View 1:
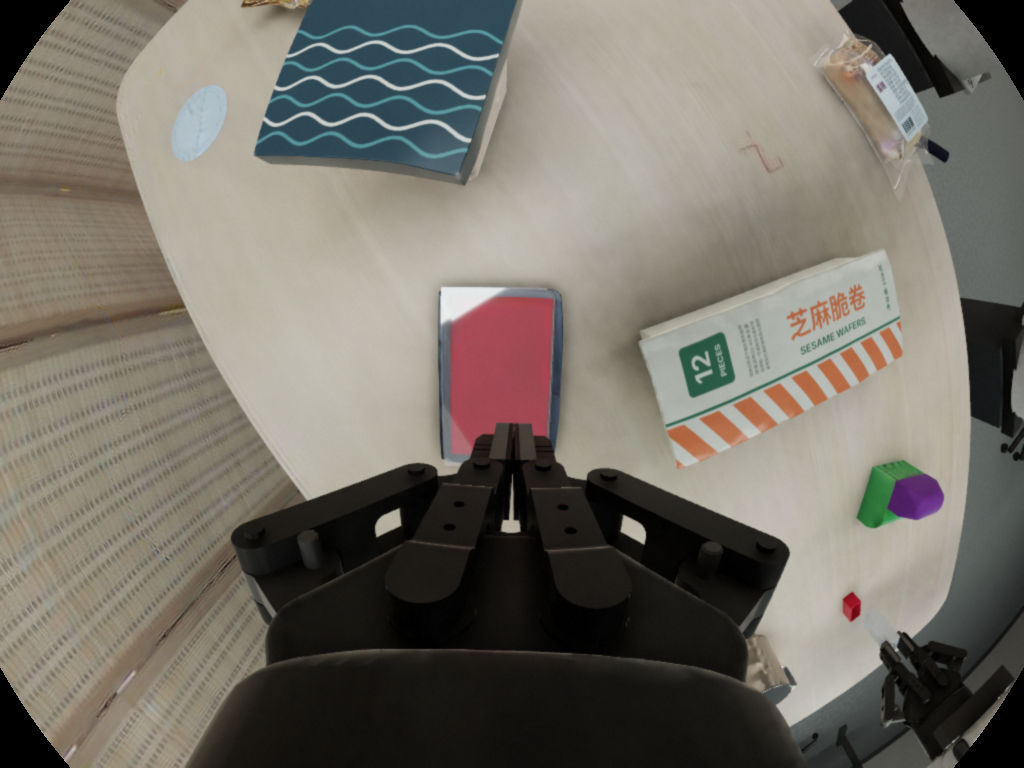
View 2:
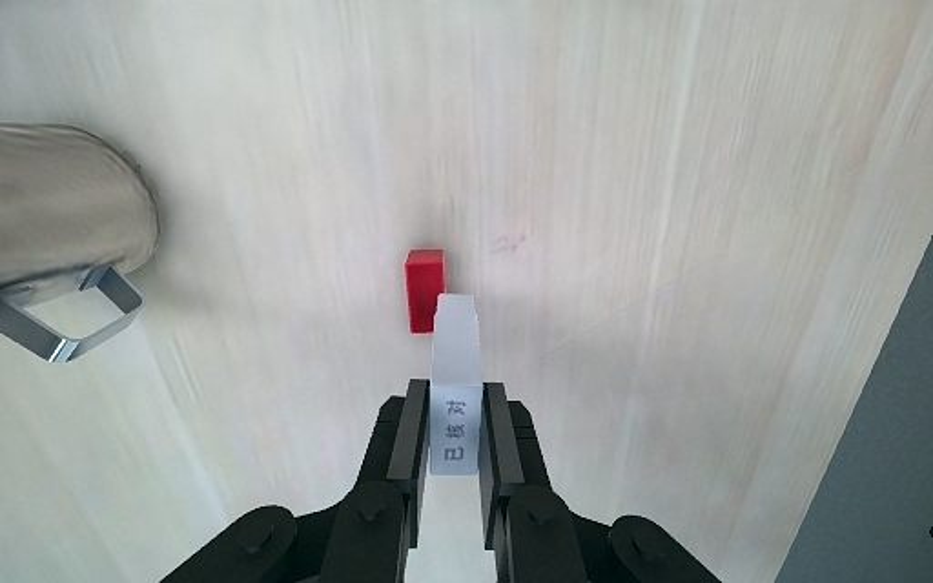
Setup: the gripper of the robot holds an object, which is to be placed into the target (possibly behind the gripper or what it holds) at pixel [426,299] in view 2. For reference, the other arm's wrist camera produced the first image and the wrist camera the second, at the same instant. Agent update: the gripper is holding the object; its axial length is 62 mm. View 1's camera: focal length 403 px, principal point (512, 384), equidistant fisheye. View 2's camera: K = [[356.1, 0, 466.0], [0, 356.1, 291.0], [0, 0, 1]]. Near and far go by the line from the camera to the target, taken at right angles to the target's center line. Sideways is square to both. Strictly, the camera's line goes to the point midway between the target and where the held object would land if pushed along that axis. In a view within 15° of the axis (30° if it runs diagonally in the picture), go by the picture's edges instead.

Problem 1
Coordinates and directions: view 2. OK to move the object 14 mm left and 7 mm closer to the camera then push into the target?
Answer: Not yet. Twist the object 3.3° counterclockwise, as seen from its back end. Then make that move, and slide it straight in.

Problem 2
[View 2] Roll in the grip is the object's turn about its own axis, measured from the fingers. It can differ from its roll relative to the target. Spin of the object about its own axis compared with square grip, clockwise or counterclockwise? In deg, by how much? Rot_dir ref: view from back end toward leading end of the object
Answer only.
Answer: Counterclockwise, 1.5°

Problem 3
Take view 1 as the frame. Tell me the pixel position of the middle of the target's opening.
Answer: (855, 611)

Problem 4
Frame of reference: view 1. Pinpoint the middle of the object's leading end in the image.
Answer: (869, 616)

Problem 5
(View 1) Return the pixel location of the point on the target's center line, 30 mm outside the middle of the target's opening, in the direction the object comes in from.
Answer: (867, 626)

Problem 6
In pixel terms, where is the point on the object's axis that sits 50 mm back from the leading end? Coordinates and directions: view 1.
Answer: (888, 640)

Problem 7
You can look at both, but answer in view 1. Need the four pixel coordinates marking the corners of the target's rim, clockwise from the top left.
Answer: (851, 608), (860, 601), (859, 615), (850, 621)

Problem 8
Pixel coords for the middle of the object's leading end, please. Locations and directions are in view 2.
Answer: (454, 329)

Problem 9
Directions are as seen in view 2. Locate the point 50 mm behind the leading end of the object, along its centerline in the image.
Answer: (454, 405)

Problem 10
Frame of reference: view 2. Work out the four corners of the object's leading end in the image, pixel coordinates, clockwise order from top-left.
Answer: (438, 293), (473, 294), (469, 362), (437, 361)

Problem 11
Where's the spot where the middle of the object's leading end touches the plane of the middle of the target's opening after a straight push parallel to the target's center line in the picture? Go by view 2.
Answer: (454, 314)

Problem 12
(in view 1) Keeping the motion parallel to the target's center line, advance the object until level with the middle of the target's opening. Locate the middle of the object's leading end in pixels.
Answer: (863, 609)
